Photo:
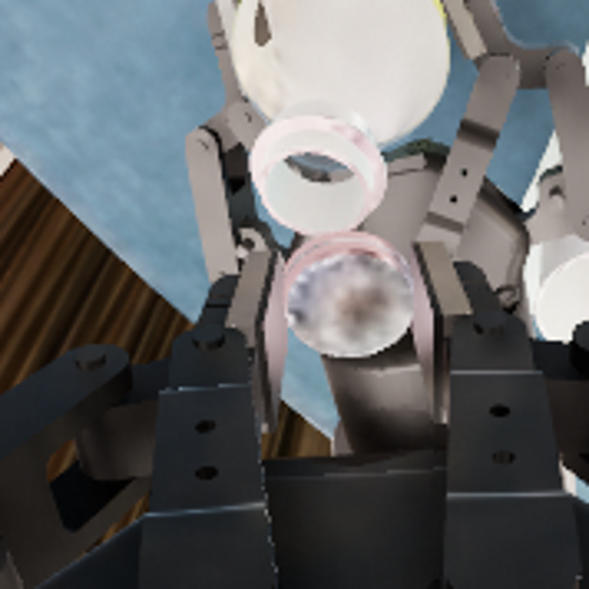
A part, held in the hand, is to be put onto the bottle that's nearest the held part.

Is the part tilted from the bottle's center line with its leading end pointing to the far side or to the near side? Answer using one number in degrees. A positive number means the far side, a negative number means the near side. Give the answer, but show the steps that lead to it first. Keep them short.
Leading end at (347, 286)
10 mm back along its center line: (348, 313)
If it were straight, that would be at (340, 320)
The difference has a component of 7.4 px to the near side
At about 3.19 px/mm, that's 7.4 / 3.19 = 2.3 mm
Its back end leans asin(2.3 / 10) = 13° that way, so its leading end points to the far side
Answer: 13
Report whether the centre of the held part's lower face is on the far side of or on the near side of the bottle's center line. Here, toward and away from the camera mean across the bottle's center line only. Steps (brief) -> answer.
Leading end at (347, 286), bottle at (314, 194)
Gap along the axis ≈ 10.7 mm
Pushed straight on, it lands at (353, 253)
Its miss has a component of 48.0 px to the far side
Scale that way ≈ 3.36 px/mm
Offset = 48.0 / 3.36 = 14.3 mm
Answer: far side
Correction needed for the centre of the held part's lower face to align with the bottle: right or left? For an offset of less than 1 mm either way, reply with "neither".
left
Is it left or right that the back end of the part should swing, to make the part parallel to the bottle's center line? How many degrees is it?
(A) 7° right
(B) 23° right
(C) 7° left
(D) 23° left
C
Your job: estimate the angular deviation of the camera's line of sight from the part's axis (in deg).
34
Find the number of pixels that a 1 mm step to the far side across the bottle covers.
3.6
